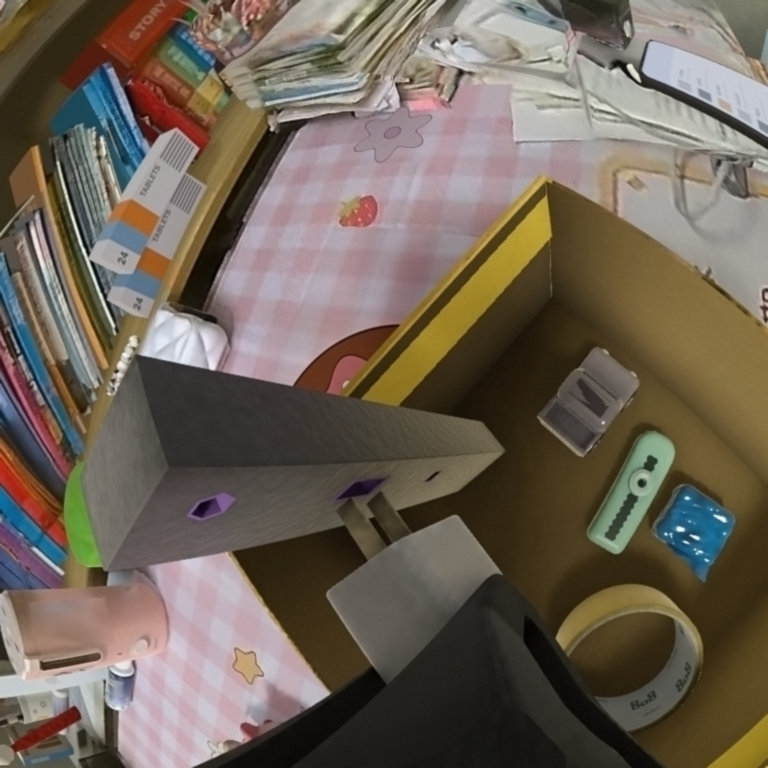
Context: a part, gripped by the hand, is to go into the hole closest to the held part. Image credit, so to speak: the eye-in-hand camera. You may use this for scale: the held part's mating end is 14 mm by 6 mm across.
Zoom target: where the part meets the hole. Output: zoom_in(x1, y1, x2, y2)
zoom_in(280, 440, 490, 650)
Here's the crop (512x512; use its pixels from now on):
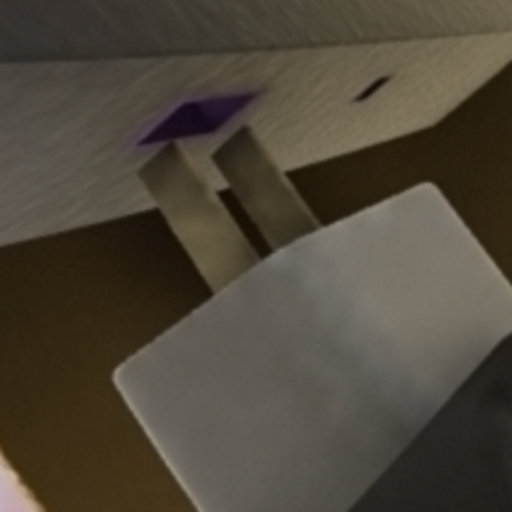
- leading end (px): (194, 146)
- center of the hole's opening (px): (199, 118)
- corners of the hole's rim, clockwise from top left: (134, 146), (183, 102), (259, 92), (213, 132)
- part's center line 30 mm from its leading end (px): (362, 389)
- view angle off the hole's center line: 75°
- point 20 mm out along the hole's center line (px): (297, 263)
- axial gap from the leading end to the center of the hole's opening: 5.0 mm
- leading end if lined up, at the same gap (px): (223, 154)
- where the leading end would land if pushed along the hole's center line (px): (169, 108)
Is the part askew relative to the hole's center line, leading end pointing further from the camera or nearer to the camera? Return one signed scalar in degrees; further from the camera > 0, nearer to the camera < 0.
1
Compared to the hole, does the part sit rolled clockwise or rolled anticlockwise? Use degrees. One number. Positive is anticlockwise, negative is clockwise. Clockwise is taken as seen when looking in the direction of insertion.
3
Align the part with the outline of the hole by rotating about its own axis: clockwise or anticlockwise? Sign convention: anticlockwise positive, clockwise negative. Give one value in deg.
-3
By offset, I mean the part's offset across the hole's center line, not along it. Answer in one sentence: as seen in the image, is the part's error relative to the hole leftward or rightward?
Its error is leftward.
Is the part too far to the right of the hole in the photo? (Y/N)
N
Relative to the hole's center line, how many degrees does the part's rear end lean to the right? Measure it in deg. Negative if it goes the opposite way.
0
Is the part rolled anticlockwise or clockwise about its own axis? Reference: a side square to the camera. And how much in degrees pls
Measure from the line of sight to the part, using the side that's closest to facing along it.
anticlockwise, 34°
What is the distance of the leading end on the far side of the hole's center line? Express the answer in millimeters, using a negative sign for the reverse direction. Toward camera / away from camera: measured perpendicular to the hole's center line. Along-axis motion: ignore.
-10.2
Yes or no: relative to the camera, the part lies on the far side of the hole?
No
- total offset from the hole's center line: 10.4 mm
